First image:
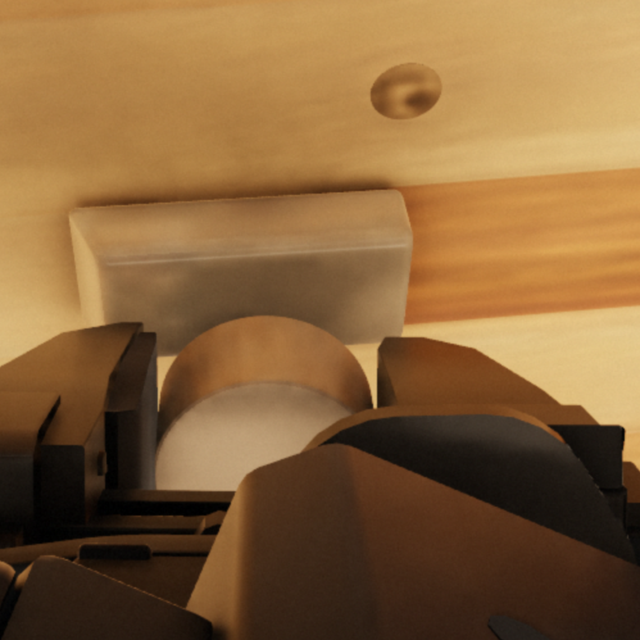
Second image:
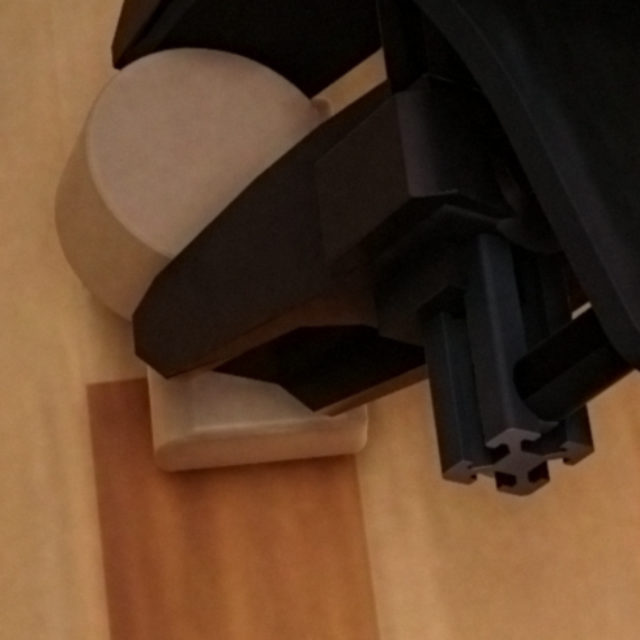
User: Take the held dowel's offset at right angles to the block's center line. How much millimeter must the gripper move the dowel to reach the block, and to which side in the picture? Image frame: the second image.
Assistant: 7.3 mm to the right
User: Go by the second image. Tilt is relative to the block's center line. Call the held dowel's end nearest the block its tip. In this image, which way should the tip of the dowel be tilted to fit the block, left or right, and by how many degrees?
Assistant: Right, 18 degrees
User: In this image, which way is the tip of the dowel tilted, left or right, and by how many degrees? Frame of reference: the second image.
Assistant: Left, 18 degrees
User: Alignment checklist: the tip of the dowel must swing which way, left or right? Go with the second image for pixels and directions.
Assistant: right
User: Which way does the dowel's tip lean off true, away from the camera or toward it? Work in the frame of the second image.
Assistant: Toward
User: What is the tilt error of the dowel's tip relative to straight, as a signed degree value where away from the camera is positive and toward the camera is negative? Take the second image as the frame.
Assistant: -5°
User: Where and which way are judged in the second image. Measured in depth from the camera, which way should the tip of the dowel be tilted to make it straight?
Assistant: Away from the camera
